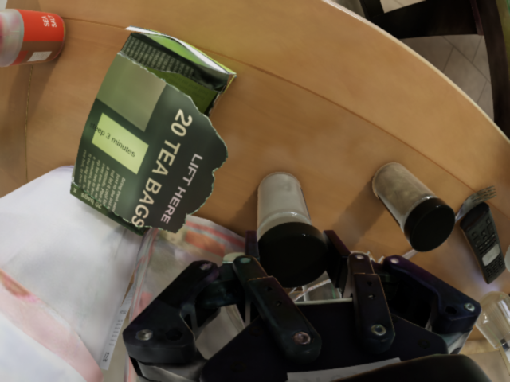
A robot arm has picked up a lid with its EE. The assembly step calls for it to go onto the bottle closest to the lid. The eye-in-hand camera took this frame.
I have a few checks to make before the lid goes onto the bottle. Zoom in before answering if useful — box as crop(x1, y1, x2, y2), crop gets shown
crop(190, 150, 340, 300)
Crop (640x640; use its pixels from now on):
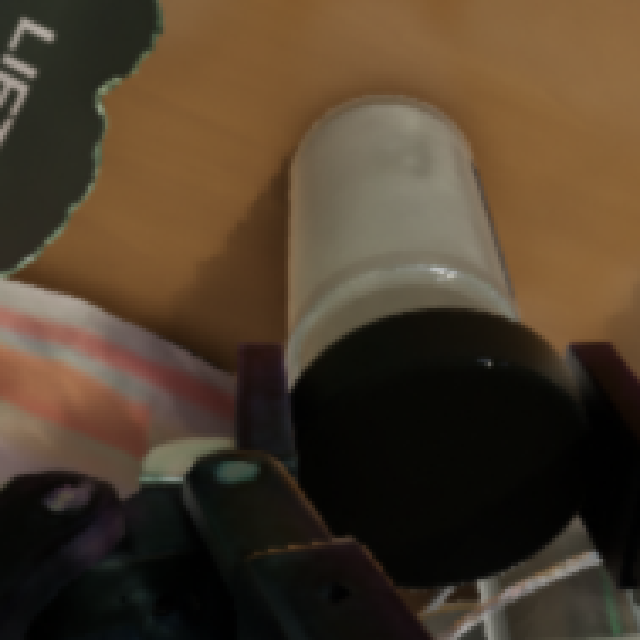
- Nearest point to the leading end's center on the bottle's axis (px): (422, 483)
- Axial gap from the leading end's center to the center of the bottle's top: 28 mm
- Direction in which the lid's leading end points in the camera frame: [-0.01, -0.46, 0.89]
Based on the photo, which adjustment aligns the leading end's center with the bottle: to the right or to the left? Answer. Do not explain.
Left
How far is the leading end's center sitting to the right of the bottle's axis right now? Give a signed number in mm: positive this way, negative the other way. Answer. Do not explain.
2
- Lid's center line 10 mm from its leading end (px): (438, 476)
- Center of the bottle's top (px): (409, 373)
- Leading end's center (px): (430, 431)
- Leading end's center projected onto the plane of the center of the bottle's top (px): (415, 323)
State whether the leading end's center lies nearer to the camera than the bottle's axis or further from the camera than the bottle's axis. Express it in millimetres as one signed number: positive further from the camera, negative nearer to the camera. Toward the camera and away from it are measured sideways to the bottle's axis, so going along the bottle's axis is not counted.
-10
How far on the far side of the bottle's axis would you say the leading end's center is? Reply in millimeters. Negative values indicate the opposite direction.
-10
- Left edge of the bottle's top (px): (288, 389)
